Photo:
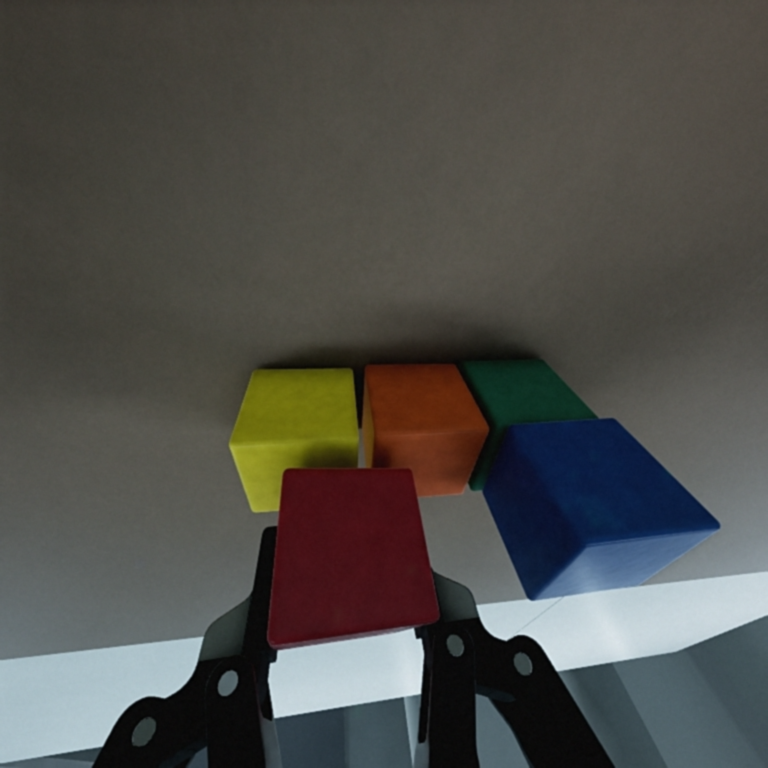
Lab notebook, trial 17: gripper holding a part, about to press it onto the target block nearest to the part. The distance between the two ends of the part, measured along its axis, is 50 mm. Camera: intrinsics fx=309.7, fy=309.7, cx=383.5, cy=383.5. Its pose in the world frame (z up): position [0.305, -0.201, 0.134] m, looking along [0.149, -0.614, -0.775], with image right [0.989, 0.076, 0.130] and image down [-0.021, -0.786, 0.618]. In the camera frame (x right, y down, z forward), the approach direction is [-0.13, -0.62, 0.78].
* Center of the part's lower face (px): [342, 492]
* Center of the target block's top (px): [300, 479]
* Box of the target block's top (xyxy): [226, 438, 359, 514]
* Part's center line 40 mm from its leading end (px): [345, 602]
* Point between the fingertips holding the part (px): [343, 522]
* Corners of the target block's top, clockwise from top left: [226, 444], [359, 438], [356, 506], [251, 514]
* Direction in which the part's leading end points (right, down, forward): [-0.12, -0.76, 0.64]
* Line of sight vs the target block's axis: 55 deg
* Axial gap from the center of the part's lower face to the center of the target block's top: 5 mm
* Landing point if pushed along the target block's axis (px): [341, 481]
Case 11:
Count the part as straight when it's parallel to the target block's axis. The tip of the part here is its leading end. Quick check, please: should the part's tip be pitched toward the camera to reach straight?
No
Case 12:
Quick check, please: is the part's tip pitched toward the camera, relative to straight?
Yes
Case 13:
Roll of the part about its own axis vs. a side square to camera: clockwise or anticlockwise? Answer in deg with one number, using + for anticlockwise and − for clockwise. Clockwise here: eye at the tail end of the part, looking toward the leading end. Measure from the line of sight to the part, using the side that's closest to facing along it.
-9
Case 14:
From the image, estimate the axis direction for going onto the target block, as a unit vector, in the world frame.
[0.00, 0.00, -1.00]
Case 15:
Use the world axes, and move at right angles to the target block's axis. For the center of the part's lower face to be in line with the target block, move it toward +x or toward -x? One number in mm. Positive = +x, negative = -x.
-18
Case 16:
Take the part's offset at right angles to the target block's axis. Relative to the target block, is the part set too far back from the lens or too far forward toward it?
Too far back from the lens, 2 mm.
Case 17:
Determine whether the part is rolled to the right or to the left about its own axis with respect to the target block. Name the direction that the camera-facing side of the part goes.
Right
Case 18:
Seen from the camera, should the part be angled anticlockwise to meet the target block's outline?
Yes
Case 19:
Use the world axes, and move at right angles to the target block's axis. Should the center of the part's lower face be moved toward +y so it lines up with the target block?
Yes
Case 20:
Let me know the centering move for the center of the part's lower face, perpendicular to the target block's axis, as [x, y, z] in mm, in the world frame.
[-17.7, 3.4, 0.0]
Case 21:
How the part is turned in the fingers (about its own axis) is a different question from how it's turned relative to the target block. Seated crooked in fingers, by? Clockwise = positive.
+10°
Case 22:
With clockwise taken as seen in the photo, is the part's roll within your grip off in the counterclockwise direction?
No
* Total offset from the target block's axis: 18 mm
